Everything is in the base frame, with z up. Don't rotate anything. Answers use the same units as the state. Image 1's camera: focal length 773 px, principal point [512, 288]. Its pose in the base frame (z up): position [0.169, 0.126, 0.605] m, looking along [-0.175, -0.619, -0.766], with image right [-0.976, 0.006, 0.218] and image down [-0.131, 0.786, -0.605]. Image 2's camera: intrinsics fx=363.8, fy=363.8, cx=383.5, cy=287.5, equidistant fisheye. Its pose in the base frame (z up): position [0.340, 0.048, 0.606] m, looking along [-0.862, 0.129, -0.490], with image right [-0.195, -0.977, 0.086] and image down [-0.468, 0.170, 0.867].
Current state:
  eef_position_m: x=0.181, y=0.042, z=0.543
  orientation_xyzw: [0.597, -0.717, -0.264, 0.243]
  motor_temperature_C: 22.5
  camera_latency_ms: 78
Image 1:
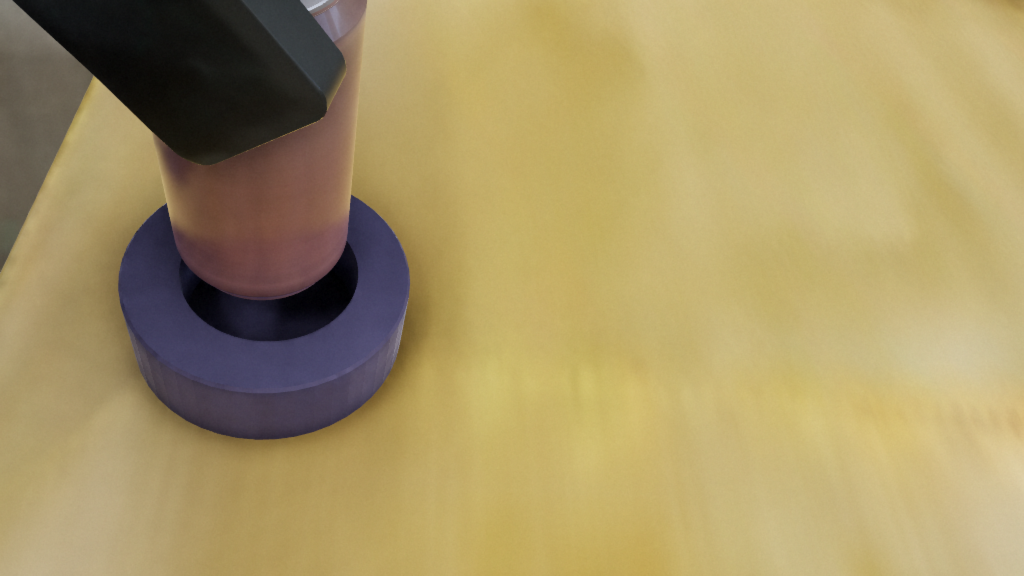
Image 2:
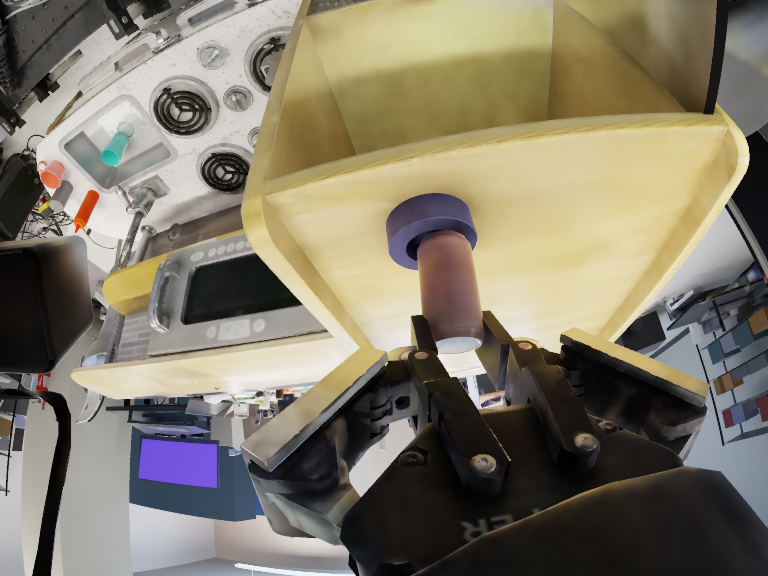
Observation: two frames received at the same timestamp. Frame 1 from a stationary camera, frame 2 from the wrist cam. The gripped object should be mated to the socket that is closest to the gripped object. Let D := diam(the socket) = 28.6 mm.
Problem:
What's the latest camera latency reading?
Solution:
78 ms
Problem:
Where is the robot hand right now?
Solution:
x=0.181, y=0.042, z=0.543
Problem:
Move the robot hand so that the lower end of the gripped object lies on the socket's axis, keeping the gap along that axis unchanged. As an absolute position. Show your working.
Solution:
Now at x=0.181, y=0.042, z=0.543
Move by x=-0.002, y=0.005, z=0.000
x: 0.181 - 0.002 = 0.179
y: 0.042 + 0.005 = 0.047
z: 0.543 + 0.000 = 0.543
Answer: x=0.179, y=0.047, z=0.543
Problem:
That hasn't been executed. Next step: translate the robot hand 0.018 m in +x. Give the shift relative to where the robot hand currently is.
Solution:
x=0.018, y=0.000, z=0.000
